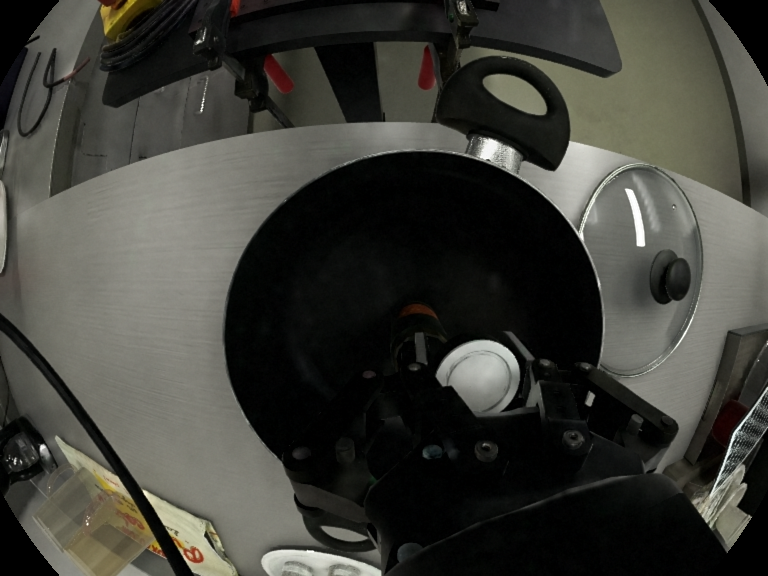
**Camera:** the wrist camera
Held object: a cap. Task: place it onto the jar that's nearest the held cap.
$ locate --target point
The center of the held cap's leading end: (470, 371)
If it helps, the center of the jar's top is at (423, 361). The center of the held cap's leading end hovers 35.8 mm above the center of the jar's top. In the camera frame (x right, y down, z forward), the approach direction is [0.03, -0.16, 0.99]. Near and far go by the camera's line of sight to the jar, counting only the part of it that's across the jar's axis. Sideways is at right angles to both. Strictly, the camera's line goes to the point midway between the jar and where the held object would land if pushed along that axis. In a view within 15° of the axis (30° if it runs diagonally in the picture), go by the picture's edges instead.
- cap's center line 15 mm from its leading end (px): (478, 384)
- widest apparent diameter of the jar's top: 60 px
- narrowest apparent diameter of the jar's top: 54 px
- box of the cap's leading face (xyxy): [430, 331, 508, 407]
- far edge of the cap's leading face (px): (481, 404)
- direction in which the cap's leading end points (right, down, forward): [0.05, -0.11, 0.99]
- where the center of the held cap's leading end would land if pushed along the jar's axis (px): (456, 346)
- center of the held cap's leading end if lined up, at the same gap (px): (430, 390)
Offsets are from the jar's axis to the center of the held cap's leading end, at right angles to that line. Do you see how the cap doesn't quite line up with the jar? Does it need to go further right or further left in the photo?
It needs to go further left.
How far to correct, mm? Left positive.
21.6 mm
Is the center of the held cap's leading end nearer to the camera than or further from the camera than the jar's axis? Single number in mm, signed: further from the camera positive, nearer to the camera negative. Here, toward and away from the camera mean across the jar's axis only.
-1.4
